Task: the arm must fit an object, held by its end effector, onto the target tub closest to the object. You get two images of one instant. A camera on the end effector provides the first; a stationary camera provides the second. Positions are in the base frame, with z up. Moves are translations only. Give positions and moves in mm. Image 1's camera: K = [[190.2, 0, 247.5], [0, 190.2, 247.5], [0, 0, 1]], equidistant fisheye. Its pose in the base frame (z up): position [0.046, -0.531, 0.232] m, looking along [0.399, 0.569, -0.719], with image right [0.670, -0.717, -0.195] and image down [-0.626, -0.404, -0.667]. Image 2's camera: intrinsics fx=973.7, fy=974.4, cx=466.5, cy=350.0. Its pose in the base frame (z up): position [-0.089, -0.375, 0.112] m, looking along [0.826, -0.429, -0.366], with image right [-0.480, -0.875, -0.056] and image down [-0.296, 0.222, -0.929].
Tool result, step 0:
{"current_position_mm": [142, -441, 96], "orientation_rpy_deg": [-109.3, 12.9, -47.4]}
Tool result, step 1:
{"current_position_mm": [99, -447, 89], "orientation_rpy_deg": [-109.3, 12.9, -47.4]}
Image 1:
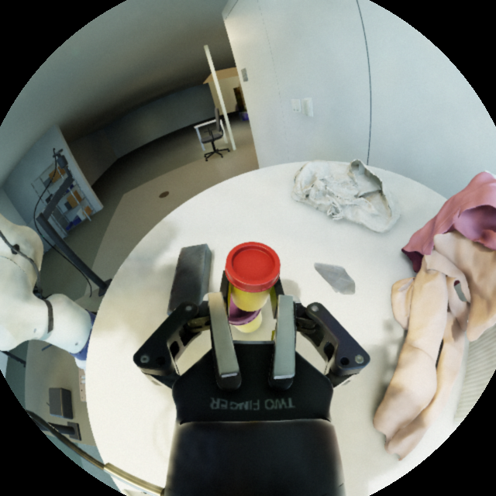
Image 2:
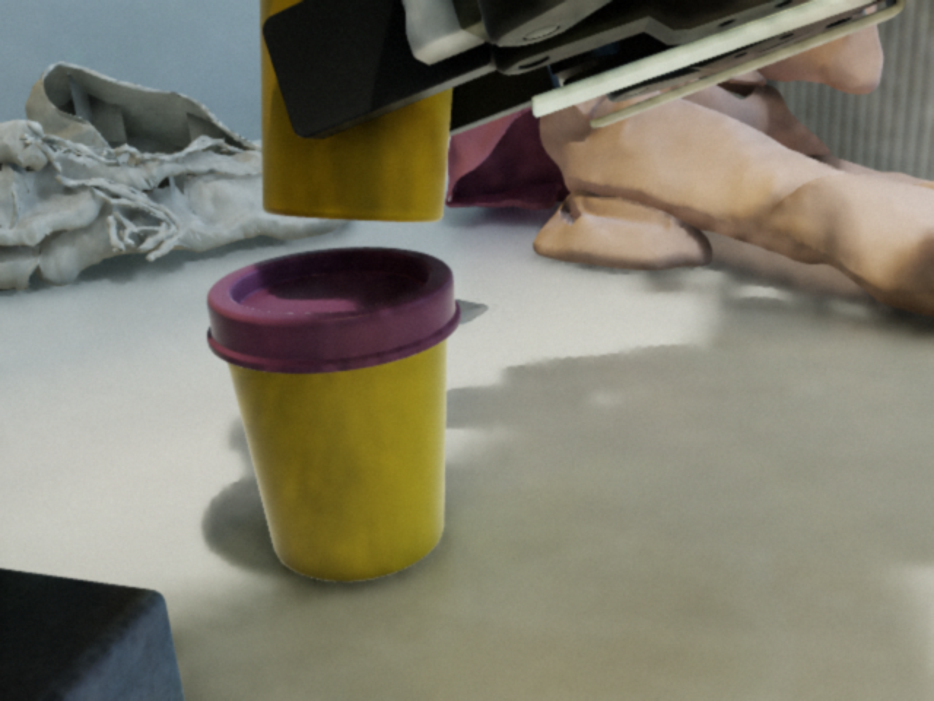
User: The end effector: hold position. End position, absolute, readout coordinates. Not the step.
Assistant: [99, -447, 89]
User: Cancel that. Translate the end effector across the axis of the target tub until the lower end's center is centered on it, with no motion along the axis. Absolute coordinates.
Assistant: [89, -437, 89]
